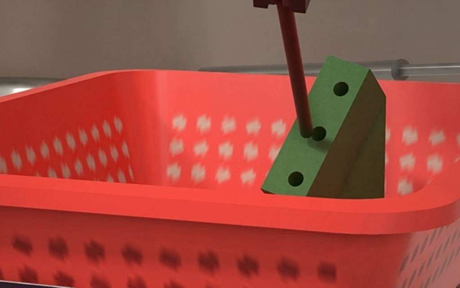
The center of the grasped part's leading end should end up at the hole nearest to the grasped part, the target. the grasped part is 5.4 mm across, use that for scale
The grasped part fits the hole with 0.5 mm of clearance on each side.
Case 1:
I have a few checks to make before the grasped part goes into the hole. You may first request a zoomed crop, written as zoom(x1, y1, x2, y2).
zoom(250, 80, 350, 180)
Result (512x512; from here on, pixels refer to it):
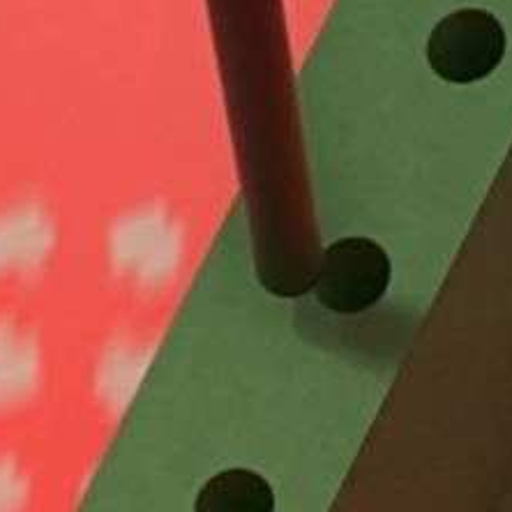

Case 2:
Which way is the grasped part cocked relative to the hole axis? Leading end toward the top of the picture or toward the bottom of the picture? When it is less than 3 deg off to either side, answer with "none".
none

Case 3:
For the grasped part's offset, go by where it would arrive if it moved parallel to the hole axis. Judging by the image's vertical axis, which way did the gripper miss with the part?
Down

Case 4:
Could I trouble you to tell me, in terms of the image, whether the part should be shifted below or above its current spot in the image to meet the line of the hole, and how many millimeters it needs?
Above, 1.3 mm

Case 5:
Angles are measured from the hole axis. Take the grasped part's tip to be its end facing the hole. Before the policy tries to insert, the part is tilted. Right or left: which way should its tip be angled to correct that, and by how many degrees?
Right, 12 degrees

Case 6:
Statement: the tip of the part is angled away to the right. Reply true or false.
false
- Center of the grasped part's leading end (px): [290, 267]
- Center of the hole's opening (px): [350, 274]
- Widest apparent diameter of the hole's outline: 83 px
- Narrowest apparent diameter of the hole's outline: 73 px
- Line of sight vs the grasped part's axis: 25 deg
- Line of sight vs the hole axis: 28 deg
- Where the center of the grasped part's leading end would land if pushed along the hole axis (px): [311, 296]
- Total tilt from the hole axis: 12 deg
